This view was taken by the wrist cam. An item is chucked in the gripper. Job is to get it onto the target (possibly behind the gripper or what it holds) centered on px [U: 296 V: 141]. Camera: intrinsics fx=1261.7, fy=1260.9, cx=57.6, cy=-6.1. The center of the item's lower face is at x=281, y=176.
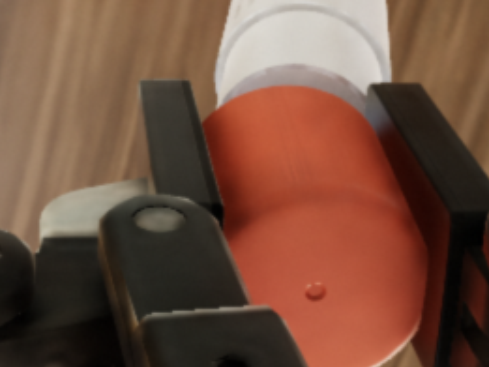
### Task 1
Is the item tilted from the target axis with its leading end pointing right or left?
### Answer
left

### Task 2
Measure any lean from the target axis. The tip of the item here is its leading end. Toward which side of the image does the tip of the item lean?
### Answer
Left

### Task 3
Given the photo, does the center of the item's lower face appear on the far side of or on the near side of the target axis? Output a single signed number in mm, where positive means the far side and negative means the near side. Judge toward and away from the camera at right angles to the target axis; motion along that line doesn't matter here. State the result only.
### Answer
+1.1
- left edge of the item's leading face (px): x=179, y=174
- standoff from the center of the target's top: 8.2 mm
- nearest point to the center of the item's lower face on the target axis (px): x=294, y=170
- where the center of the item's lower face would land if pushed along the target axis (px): x=284, y=147
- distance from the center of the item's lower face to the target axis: 1.9 mm
